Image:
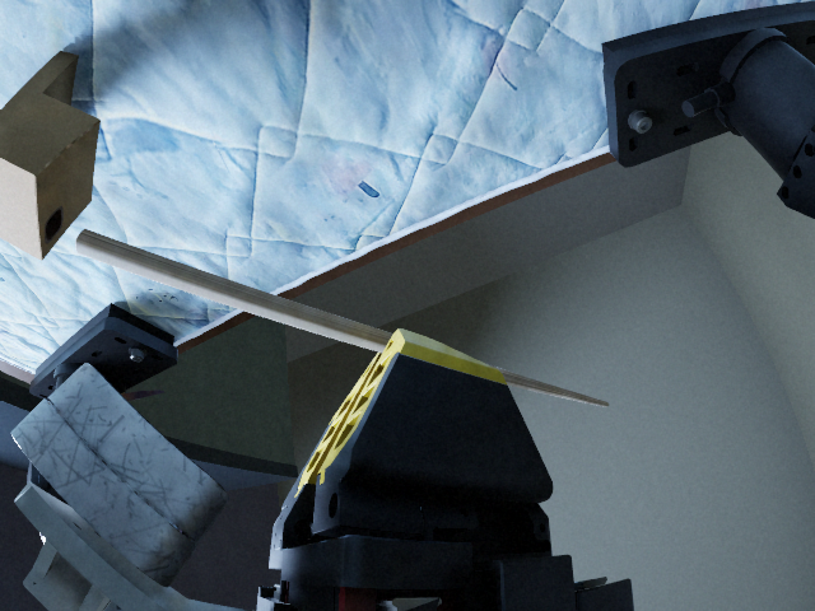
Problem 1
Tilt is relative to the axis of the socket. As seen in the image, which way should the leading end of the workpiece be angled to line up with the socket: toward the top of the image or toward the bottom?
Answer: top
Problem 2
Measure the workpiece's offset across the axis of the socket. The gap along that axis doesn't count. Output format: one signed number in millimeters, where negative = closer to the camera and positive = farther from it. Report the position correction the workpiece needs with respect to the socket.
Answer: 4.4
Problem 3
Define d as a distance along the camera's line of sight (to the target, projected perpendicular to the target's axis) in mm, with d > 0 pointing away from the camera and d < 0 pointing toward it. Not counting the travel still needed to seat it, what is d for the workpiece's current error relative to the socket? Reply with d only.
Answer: -4.4
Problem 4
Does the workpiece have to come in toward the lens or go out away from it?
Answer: out
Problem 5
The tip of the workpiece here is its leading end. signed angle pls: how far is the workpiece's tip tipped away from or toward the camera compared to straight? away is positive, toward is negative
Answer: +3°
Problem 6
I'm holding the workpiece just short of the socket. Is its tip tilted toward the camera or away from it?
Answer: Away from the camera.
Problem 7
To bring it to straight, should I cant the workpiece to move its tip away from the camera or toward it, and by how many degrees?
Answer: Tip toward the camera, 3°
